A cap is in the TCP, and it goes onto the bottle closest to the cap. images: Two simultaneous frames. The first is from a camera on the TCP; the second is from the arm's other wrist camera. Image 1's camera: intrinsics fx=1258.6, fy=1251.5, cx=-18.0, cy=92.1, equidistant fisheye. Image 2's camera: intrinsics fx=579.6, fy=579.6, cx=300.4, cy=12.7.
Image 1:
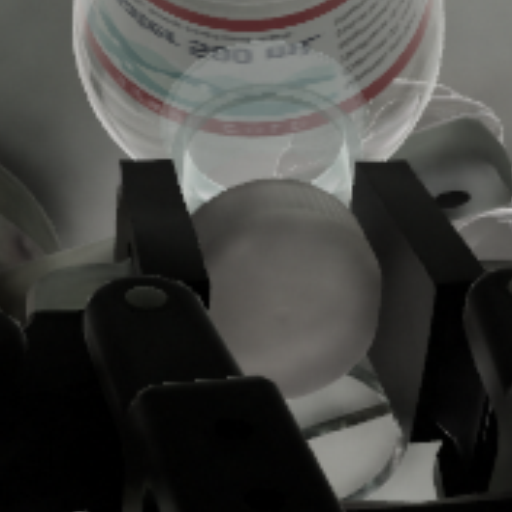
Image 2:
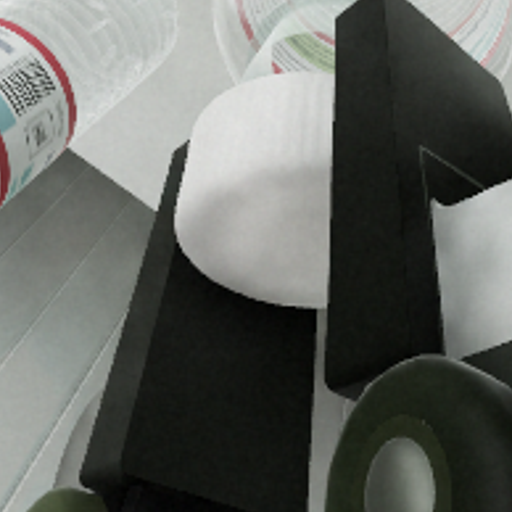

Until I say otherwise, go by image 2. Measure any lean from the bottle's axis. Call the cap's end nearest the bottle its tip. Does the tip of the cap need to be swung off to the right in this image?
Yes.
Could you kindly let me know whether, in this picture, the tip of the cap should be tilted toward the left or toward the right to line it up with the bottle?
The tip should be tilted toward the right.
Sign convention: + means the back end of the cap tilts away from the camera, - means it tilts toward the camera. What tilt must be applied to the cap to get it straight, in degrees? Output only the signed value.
-15
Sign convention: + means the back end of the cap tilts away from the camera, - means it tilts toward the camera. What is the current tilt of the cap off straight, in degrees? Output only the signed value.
+15
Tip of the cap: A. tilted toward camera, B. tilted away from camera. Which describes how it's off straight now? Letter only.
A
